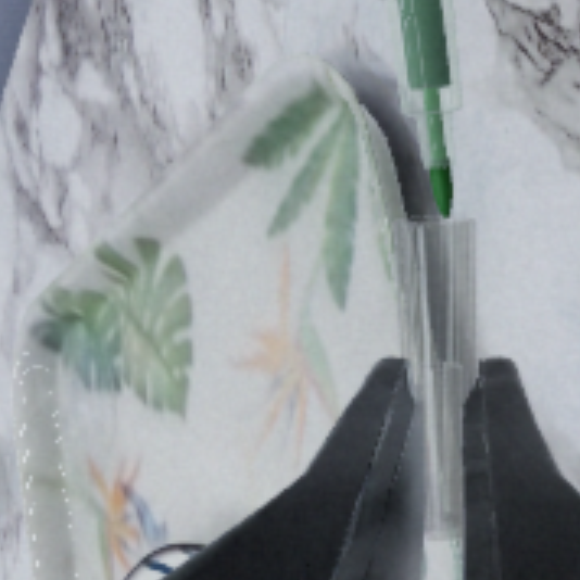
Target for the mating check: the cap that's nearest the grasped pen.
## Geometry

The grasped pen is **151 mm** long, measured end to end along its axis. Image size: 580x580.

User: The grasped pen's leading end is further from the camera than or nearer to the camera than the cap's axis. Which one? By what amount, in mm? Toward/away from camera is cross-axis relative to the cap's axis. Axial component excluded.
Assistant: Hard to tell from this view: somewhere between 17 mm nearer and 4 mm further. A closer look or another angle would help.
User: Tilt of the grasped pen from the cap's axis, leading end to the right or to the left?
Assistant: right
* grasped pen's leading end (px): [446, 218]
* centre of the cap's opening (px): [435, 220]
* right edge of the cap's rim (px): [469, 220]
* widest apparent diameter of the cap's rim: 67 px
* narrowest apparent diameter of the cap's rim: 6 px
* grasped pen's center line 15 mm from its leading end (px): [431, 95]
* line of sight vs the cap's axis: 85°
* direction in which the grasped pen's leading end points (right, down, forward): [0.11, 0.99, 0.11]
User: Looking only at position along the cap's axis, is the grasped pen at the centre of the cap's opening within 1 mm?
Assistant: yes
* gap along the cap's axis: 1 mm
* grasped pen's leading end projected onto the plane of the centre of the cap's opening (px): [446, 223]
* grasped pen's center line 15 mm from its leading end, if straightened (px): [444, 94]
